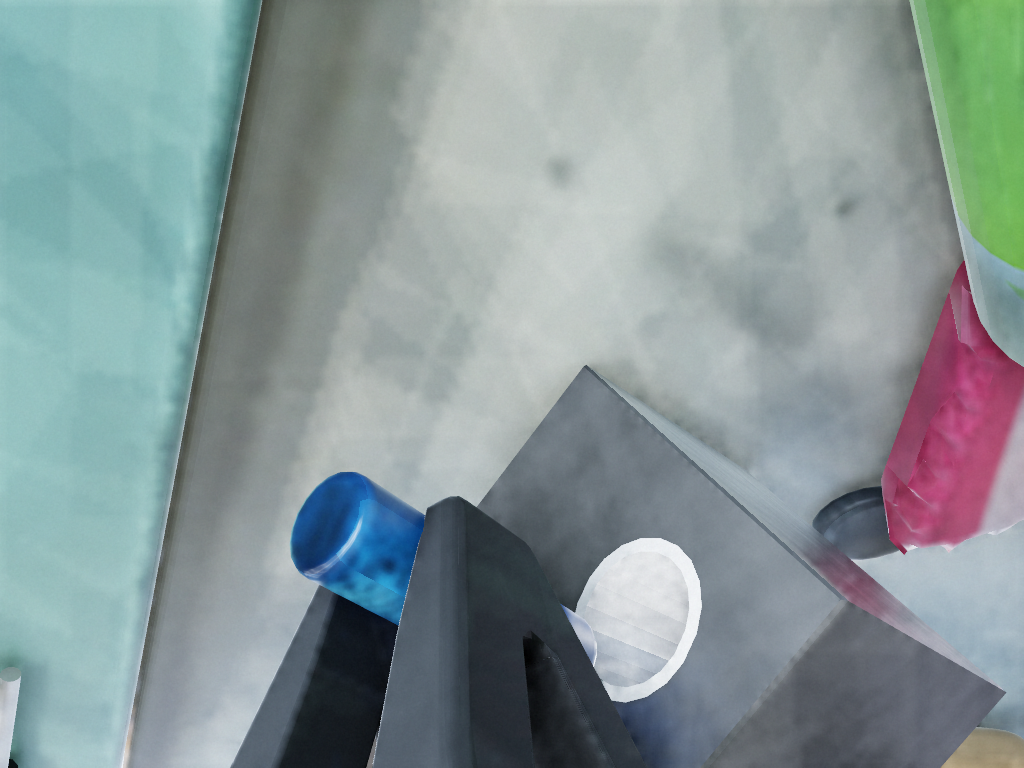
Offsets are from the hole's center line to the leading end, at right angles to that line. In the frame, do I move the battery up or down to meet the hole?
up
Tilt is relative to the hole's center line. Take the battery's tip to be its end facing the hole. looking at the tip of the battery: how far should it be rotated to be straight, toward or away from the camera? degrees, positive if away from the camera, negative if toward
-7°
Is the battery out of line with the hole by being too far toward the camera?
No
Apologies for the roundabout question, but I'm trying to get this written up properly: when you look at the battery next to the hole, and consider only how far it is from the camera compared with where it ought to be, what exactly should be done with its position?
Move it closer to the camera
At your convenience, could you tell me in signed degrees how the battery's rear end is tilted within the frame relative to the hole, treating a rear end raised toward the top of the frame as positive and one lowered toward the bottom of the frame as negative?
+6°
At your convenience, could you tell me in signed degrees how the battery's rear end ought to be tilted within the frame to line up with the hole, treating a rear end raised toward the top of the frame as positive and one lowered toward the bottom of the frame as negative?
-6°
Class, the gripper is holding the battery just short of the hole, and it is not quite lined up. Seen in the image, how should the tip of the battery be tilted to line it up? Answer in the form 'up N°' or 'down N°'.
up 6°
